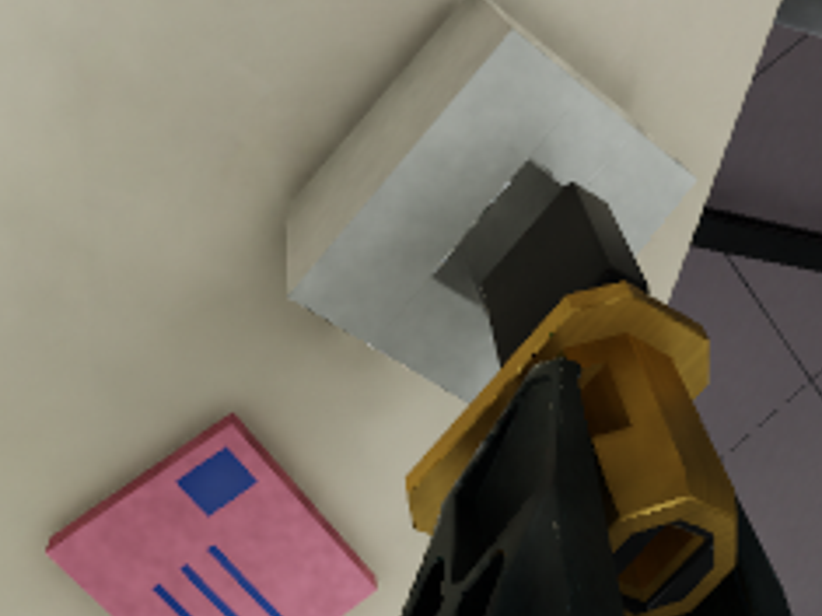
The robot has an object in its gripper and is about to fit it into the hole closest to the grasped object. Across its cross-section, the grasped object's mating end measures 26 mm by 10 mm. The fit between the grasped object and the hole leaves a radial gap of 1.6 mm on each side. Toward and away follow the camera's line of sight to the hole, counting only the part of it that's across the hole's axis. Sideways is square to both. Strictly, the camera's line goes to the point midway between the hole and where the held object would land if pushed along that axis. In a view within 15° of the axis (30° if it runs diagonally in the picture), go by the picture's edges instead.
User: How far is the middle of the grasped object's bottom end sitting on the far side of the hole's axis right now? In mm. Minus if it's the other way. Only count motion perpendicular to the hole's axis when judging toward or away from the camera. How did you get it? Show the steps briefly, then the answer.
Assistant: Leading end at (543, 242), hole at (506, 234)
Gap along the axis ≈ 18.7 mm
Pushed straight in, it lands at (515, 193)
Its miss has a component of 31.0 px towards the camera
Scale that way ≈ 4.35 px/mm
Offset = 31.0 / 4.35 = 7.1 mm
=> -7.1

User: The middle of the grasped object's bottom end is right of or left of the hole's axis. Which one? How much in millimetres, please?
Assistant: 5.4 mm right

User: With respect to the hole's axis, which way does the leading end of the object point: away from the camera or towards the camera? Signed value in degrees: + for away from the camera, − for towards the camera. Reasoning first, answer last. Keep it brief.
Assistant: Leading end at (543, 242)
50 mm back along its center line: (637, 509)
If it were straight, that would be at (665, 456)
The difference has a component of 32.5 px away from the camera
At about 6.25 px/mm, that's 32.5 / 6.25 = 5.2 mm
Its rear end leans asin(5.2 / 50) = 6° that way, so its leading end points towards the camera
=> -6
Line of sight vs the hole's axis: 34°
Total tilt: 9°
